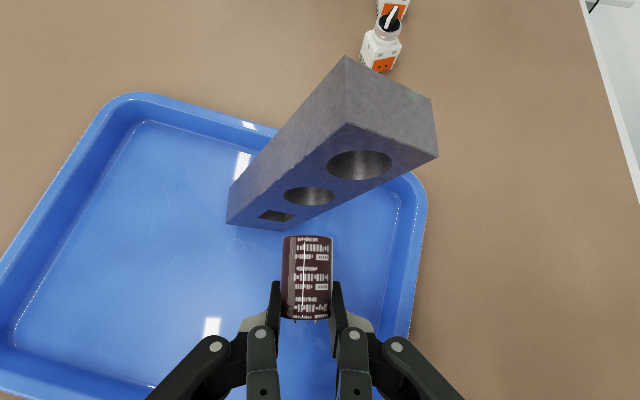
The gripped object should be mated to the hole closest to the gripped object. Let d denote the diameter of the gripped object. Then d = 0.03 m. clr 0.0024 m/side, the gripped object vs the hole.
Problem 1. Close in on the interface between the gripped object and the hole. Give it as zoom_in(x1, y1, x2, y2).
zoom_in(200, 110, 480, 390)
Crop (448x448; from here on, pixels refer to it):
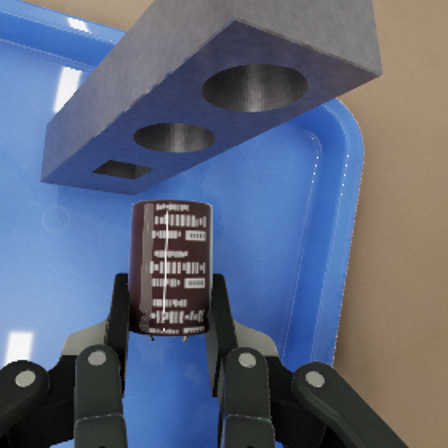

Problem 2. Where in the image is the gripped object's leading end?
[172, 203]

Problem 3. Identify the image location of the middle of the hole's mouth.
[174, 138]

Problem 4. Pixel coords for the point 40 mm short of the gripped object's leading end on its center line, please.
[169, 317]

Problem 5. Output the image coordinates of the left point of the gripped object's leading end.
[132, 202]

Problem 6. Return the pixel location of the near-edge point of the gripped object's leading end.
[172, 199]

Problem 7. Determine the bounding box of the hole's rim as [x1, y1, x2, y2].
[133, 122, 216, 152]

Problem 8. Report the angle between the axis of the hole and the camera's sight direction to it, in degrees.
69°

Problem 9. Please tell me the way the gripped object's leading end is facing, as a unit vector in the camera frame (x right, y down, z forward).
[0.02, -0.98, 0.22]

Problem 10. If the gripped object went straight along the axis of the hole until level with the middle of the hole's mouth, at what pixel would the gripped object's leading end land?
[173, 127]

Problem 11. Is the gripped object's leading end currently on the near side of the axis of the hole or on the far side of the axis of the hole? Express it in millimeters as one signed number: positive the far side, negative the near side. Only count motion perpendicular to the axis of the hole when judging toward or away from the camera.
-13.1

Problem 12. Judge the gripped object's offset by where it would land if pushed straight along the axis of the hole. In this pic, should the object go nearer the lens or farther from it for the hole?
Farther

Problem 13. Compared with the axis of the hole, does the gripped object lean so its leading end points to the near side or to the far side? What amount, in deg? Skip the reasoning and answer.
Near side, 8°

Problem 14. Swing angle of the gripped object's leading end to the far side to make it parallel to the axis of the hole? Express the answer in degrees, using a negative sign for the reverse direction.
8

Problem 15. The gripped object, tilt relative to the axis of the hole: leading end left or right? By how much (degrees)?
Right, 1°
